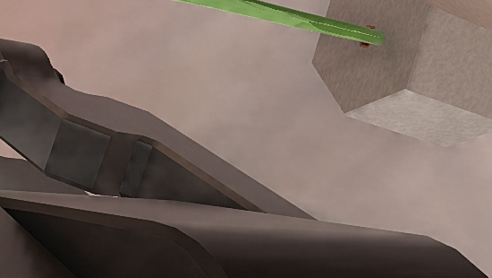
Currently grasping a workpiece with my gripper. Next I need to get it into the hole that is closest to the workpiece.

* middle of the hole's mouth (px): (367, 36)
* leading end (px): (381, 38)
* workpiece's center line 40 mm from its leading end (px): (267, 9)
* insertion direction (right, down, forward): [0.84, 0.30, 0.46]
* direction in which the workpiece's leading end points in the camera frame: [0.77, 0.20, 0.61]
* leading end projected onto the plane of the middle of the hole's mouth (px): (386, 40)
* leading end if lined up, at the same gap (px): (362, 34)

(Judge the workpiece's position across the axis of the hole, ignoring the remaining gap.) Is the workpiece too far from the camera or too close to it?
Too close to the camera, by 6.6 mm.

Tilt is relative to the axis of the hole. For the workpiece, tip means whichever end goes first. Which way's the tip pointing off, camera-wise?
Away from the camera.
